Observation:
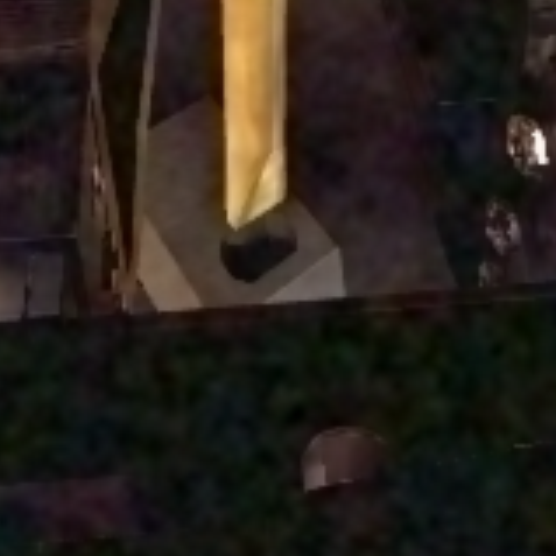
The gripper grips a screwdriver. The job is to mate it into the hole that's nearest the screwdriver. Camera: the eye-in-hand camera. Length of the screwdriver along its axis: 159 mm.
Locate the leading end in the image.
[256, 210]

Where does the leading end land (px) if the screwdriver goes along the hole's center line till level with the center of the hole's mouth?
[256, 213]

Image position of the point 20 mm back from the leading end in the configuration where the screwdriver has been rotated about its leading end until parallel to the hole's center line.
[244, 134]

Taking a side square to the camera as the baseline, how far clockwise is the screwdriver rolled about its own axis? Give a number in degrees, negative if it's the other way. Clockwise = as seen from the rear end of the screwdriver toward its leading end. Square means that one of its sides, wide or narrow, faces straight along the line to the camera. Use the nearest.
-35

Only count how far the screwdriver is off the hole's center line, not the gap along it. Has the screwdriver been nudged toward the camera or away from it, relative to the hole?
Away from it

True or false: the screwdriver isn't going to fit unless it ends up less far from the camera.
True

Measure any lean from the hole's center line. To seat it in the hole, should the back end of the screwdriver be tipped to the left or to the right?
left

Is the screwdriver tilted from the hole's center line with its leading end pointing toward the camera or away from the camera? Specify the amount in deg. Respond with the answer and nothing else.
1° away
